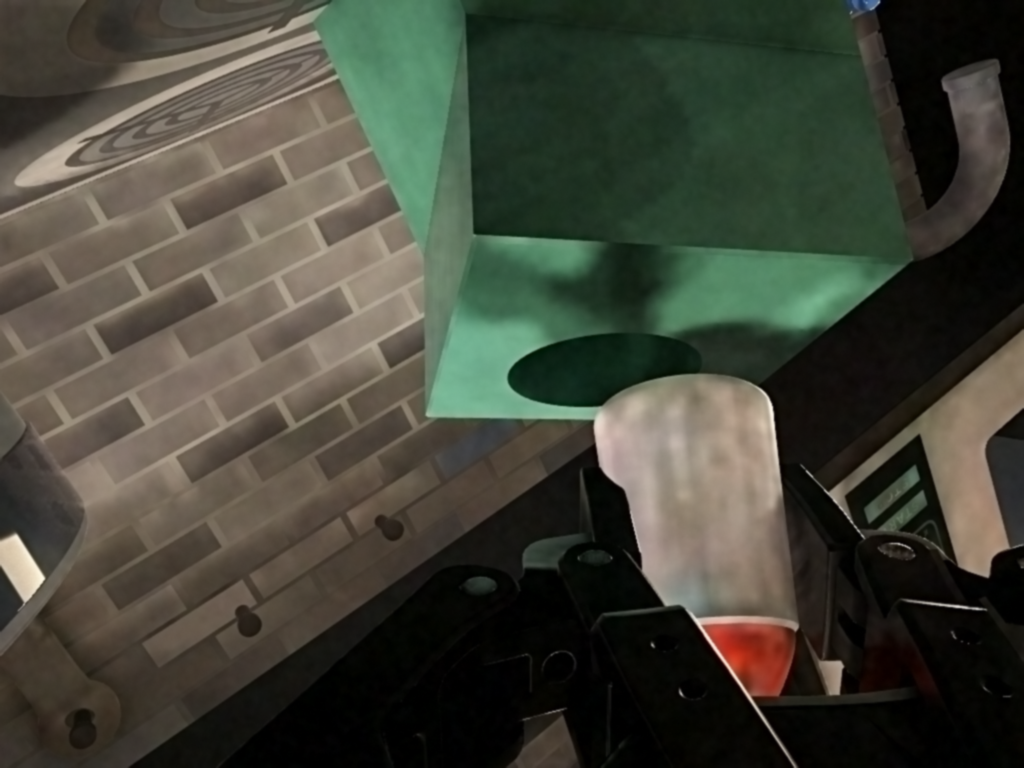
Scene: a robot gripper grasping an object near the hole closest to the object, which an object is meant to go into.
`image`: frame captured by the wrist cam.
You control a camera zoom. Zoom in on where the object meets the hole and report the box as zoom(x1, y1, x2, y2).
zoom(440, 120, 1000, 680)
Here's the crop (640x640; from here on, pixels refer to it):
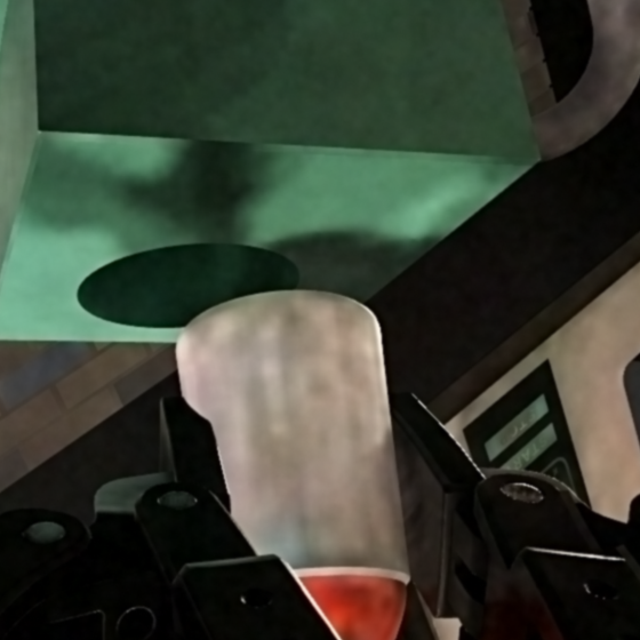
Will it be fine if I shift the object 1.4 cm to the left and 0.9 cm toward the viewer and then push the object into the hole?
Not yet. Tilt the object's tail end 5 degrees away from the viewer, pivoting on its leading end. Then make that move, and guide it straight in.
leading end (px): (274,330)
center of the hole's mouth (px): (187,290)
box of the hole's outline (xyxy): [77, 243, 299, 328]
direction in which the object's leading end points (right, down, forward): [-0.03, -0.89, 0.45]
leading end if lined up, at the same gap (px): (190,321)
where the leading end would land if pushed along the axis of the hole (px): (270,300)
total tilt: 5 degrees
